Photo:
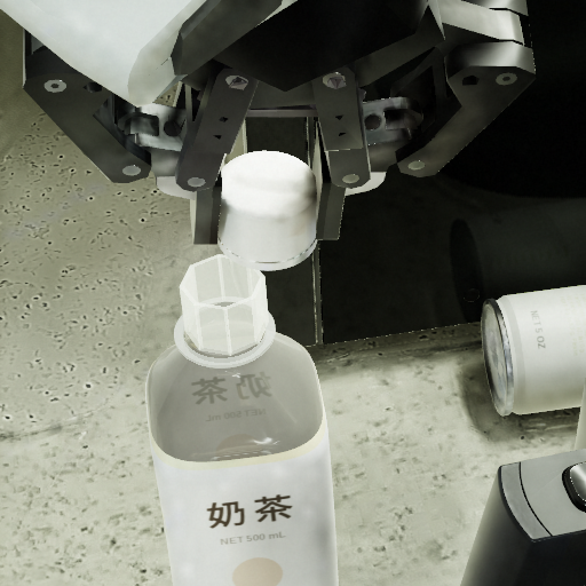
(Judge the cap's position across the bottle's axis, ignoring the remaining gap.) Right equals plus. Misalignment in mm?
15 mm
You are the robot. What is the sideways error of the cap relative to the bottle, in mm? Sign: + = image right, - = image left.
+15 mm
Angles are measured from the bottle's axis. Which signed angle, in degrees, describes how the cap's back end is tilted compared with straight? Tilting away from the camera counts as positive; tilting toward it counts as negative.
-3°
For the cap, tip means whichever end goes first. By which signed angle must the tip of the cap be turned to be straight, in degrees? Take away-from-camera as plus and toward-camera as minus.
-3°
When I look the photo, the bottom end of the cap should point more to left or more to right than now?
right
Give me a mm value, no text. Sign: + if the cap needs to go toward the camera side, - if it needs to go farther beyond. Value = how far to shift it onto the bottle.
9
